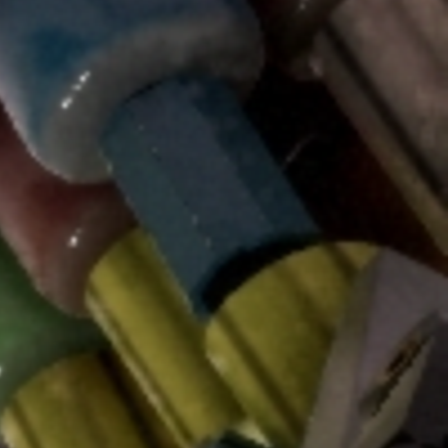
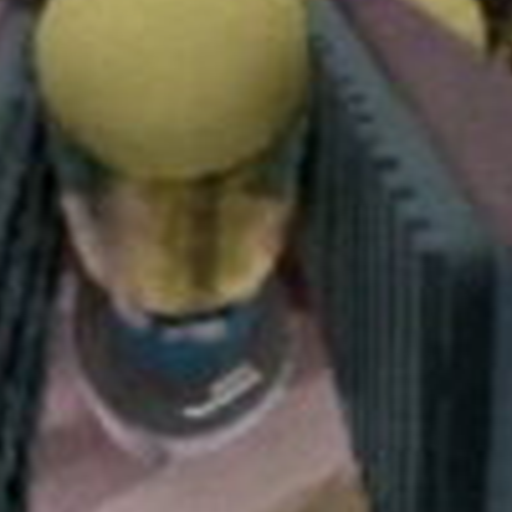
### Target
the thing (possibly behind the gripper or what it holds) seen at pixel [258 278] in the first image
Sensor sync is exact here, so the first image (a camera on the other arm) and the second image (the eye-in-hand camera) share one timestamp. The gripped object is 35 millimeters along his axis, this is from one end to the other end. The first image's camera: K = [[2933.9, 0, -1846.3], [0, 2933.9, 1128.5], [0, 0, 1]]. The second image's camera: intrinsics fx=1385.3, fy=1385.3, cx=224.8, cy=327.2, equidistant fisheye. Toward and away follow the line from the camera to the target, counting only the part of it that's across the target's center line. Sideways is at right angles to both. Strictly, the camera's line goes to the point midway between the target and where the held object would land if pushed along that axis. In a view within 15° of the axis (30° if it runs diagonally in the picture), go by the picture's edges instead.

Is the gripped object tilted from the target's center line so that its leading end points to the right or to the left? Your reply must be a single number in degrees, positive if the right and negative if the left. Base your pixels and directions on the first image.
-3
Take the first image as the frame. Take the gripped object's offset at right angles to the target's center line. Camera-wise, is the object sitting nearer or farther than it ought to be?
farther
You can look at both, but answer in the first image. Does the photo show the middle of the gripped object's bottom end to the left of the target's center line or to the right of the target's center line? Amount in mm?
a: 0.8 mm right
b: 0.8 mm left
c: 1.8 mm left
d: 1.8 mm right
d
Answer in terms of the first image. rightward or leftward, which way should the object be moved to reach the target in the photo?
leftward
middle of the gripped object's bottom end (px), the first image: x=294, y=304
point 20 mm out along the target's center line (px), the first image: x=322, y=384
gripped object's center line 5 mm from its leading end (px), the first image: x=313, y=331
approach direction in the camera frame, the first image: [-0.01, -0.83, 0.55]
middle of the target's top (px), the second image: x=183, y=249
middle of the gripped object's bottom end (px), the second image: x=179, y=209
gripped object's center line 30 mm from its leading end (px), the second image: x=174, y=76
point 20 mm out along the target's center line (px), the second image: x=185, y=191
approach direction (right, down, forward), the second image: [-0.04, 0.19, 0.98]
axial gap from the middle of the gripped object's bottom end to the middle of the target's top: 5.0 mm
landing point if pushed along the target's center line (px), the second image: x=178, y=223
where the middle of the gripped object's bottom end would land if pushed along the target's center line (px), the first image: x=278, y=279
